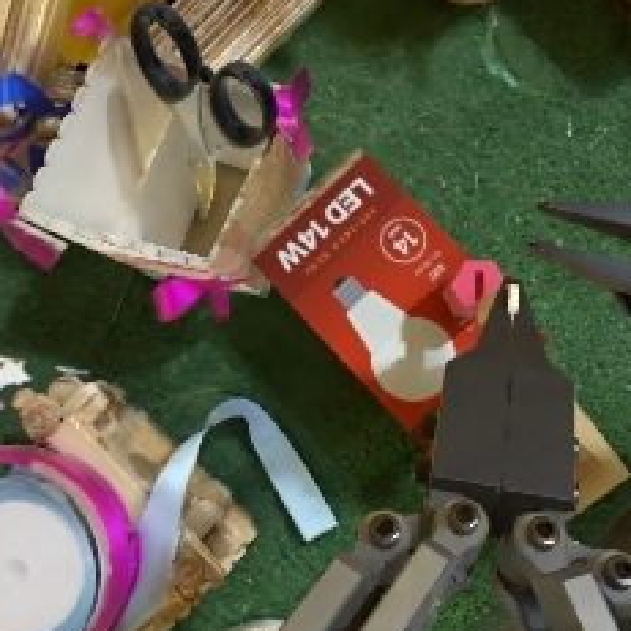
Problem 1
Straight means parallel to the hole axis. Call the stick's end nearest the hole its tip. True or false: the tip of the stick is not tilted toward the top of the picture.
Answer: False
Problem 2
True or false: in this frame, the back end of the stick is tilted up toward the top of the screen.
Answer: False
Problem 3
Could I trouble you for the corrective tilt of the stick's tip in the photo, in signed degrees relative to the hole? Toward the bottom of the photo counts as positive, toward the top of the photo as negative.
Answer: +3°
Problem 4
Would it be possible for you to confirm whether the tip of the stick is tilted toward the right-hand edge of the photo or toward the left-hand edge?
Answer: It is tilted toward the right-hand edge.
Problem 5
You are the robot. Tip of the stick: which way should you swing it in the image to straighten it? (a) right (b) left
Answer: b
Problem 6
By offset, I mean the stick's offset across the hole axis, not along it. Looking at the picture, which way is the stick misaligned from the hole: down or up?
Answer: Down
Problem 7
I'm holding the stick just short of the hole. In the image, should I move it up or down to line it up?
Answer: up
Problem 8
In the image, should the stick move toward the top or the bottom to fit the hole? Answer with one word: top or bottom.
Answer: top
